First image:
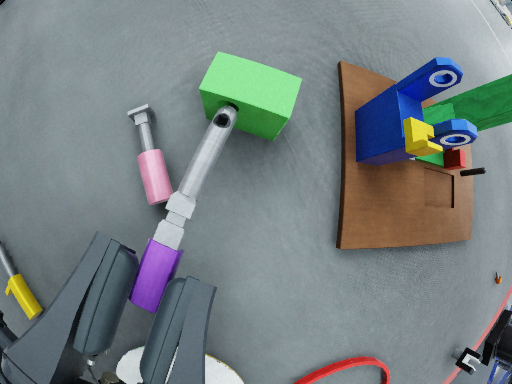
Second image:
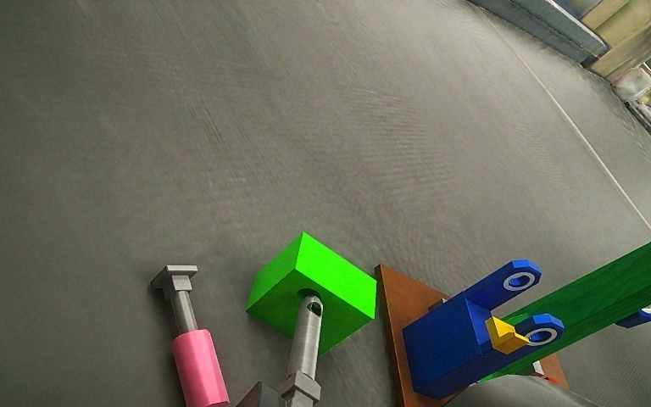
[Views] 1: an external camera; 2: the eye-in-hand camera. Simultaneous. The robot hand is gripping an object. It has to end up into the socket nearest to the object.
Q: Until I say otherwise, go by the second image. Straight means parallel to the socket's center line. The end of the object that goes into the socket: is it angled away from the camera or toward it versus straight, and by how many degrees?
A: Away from the camera, 9°
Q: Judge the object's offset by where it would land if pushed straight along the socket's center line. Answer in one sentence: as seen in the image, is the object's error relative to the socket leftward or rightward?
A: Its error is rightward.
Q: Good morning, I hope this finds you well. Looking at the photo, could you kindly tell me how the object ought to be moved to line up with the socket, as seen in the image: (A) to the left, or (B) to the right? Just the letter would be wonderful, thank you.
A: A
